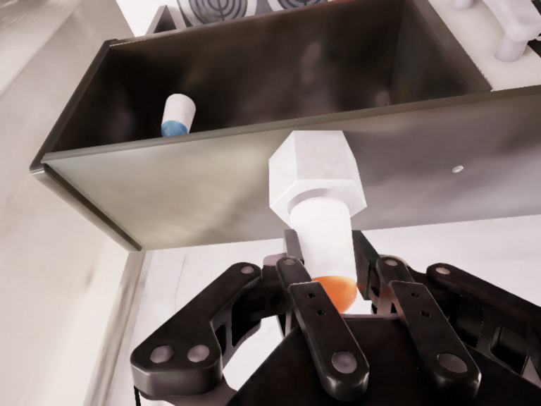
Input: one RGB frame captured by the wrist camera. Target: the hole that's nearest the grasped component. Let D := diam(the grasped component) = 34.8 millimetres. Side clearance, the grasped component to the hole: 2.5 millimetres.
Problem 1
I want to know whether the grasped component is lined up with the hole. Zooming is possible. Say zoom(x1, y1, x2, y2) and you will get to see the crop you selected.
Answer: zoom(210, 130, 410, 330)
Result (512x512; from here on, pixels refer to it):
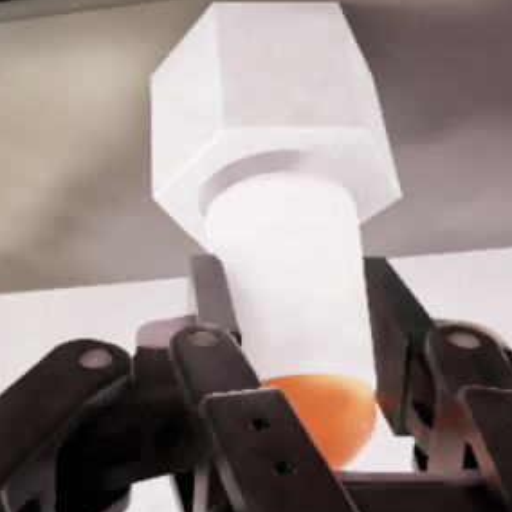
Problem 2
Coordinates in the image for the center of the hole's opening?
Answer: (277, 198)
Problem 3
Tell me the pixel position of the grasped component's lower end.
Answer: (278, 208)
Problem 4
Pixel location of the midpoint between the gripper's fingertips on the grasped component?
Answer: (283, 295)
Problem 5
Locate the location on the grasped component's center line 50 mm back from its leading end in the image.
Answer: (304, 420)
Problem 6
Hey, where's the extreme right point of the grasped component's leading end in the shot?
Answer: (350, 199)
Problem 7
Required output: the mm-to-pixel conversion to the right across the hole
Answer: 4.1
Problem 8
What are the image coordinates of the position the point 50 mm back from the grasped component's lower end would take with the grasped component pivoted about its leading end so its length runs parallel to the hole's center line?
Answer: (305, 418)
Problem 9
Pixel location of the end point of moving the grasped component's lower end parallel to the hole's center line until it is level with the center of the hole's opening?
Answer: (275, 182)
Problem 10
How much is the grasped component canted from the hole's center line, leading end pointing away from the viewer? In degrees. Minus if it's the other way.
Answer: -1
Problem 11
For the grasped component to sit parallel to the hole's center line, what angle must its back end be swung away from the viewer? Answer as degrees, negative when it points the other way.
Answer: -1
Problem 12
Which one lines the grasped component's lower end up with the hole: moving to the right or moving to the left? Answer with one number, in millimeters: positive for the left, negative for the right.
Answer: 0
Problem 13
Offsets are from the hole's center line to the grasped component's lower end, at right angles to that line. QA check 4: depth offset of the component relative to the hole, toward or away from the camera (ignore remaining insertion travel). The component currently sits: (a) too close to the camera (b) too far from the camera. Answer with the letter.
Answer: a
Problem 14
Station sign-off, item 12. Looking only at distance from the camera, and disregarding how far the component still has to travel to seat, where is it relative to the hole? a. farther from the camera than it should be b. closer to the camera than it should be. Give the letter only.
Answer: b
